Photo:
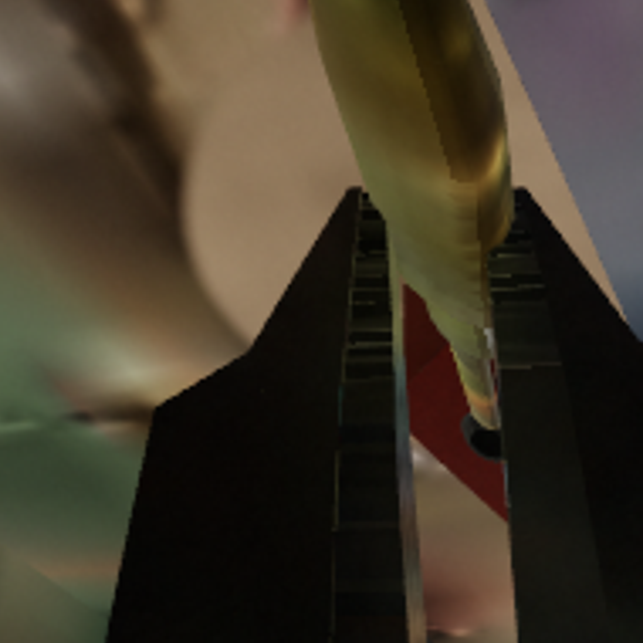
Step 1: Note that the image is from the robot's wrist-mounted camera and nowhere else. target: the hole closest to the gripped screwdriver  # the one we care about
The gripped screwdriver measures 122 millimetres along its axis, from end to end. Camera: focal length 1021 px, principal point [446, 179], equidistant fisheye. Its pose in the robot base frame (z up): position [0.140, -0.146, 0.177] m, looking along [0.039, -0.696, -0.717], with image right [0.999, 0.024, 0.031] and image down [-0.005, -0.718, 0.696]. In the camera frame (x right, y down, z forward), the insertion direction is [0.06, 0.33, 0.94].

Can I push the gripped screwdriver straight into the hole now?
No. Tilt the gripped screwdriver's back end 6° toward the bottom of the picture, pivoting on its leading end. Then slide it straight in.

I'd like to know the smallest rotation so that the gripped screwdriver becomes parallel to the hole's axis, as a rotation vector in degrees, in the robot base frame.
[6, 1, -1]

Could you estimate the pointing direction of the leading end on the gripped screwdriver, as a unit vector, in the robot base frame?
[0.11, -0.93, -0.35]

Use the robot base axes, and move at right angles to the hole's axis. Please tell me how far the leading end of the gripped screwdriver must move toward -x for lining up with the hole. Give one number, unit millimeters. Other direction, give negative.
0.3
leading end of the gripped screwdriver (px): [485, 414]
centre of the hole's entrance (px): [487, 435]
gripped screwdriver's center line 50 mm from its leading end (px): [467, 325]
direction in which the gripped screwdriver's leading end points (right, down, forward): [0.08, 0.42, 0.90]

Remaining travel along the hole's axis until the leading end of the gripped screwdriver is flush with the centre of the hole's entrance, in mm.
Hard to tell from nearly end-on: roughly 29 to 50 mm. A side view would help.
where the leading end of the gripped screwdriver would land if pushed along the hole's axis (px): [488, 433]
